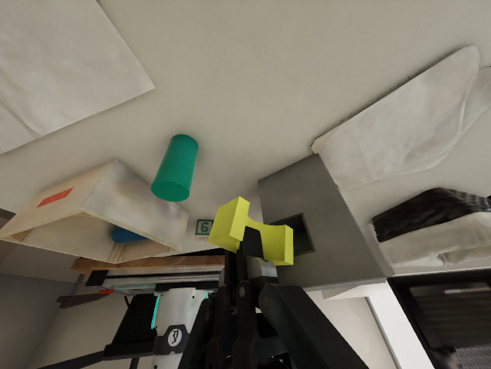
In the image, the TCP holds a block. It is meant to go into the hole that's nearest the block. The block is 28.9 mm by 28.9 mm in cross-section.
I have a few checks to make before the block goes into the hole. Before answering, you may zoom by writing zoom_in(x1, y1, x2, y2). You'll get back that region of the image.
zoom_in(180, 170, 340, 330)
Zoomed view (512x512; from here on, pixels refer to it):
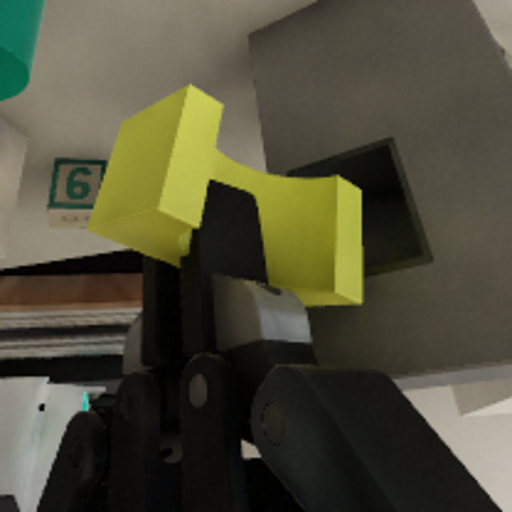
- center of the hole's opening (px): (350,211)
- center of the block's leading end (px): (317,249)
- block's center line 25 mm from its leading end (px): (251,215)
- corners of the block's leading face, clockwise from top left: (283,207), (361,188), (362,304), (274,308)
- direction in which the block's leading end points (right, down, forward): [0.76, 0.51, 0.42]
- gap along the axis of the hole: 11.4 mm
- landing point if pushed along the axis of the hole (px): (334,258)
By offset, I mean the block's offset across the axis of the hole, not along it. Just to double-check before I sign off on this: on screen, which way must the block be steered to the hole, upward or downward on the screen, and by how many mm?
Upward, 12.2 mm
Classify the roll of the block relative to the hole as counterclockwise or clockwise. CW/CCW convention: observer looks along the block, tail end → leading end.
clockwise
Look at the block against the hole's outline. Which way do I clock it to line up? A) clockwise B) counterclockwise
B
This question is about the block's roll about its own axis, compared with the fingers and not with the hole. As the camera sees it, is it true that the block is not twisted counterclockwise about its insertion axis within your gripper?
Yes
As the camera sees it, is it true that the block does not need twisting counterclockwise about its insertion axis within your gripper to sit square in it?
No
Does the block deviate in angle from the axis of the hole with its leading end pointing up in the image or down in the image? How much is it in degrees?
8.9° down
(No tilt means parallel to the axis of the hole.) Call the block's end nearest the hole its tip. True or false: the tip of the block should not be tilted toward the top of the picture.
False
